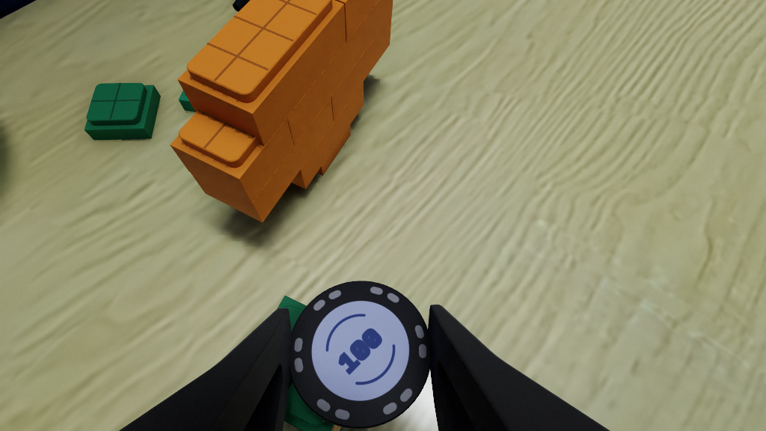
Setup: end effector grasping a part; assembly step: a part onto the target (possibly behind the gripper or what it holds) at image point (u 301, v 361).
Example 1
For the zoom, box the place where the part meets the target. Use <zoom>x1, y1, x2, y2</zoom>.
<zoom>180, 61, 550, 431</zoom>
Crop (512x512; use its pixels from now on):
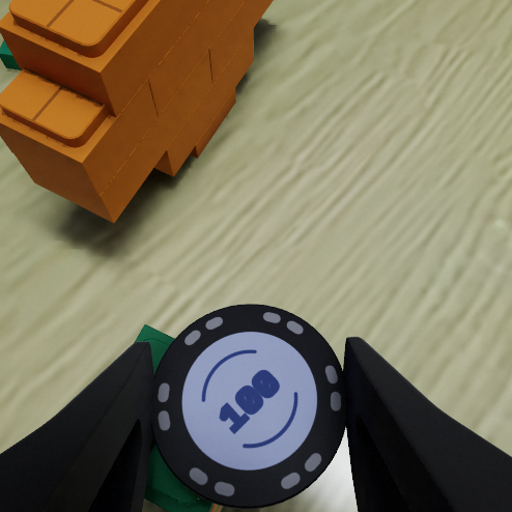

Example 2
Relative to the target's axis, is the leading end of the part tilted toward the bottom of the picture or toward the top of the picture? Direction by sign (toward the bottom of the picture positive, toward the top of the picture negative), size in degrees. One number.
5
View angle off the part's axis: 12°
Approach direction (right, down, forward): [-0.04, 0.43, 0.90]
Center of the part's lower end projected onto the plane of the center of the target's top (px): (249,403)

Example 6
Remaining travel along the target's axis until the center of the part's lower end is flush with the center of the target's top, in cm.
Can't tell exactly from nearly end-on: probably 0.00 to 1.40 cm. A look from the side would help.
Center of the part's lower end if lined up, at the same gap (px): (164,413)
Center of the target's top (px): (167,416)

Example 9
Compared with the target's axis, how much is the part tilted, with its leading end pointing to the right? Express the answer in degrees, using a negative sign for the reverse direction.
0
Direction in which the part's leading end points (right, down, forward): [-0.04, 0.50, 0.86]

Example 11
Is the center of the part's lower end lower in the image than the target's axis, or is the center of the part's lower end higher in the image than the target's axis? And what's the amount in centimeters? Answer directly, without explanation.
0.26 cm higher

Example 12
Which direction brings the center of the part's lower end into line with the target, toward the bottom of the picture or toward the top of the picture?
Down
